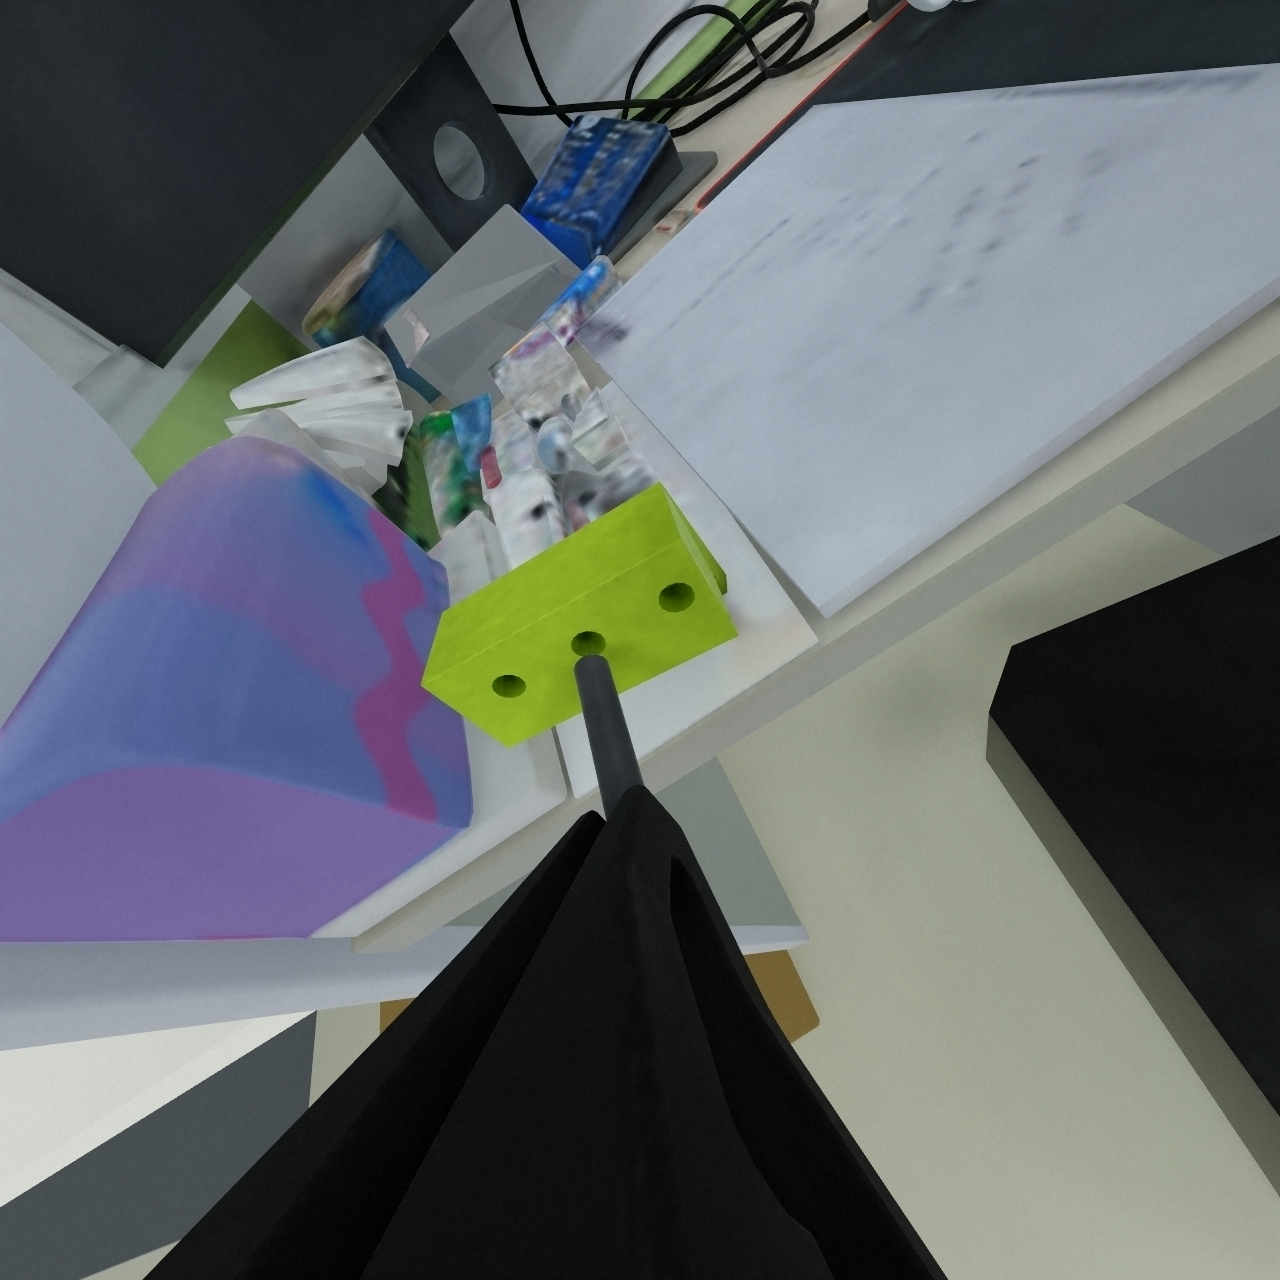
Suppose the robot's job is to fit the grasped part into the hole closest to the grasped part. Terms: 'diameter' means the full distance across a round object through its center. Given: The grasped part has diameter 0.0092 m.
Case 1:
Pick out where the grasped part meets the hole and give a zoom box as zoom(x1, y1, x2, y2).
zoom(490, 580, 710, 800)
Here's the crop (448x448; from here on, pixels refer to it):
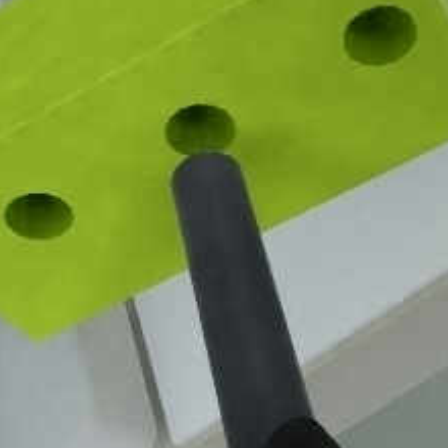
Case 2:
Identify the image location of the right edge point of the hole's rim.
(236, 129)
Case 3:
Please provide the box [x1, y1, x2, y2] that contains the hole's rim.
[165, 104, 235, 157]
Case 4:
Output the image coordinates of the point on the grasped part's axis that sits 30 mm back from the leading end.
(257, 378)
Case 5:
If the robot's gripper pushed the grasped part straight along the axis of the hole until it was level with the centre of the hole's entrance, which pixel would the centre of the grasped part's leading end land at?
(200, 106)
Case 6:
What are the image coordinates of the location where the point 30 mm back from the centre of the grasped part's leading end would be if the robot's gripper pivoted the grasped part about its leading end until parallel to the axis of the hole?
(218, 377)
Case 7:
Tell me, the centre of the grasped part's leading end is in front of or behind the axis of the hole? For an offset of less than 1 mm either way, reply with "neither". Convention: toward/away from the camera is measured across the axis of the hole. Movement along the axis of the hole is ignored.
In front
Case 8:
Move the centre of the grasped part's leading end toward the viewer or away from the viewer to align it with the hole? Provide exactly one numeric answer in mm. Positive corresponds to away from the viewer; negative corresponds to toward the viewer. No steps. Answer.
+4.5
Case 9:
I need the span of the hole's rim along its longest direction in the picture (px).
71 px
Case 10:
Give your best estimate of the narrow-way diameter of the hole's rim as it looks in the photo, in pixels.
53 px
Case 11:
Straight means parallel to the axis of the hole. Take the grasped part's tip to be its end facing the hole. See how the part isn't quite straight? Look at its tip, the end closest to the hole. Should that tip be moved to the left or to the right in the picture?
Right
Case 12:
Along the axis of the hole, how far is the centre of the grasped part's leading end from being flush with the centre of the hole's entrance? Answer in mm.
13.2 mm
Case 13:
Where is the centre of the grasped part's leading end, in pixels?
(205, 174)
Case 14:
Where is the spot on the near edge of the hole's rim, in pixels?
(198, 104)
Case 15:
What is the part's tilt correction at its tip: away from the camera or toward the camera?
The tip needs 2° away from the camera.
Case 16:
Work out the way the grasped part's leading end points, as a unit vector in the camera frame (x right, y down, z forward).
[-0.25, -0.67, 0.70]
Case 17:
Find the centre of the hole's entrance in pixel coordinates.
(200, 131)
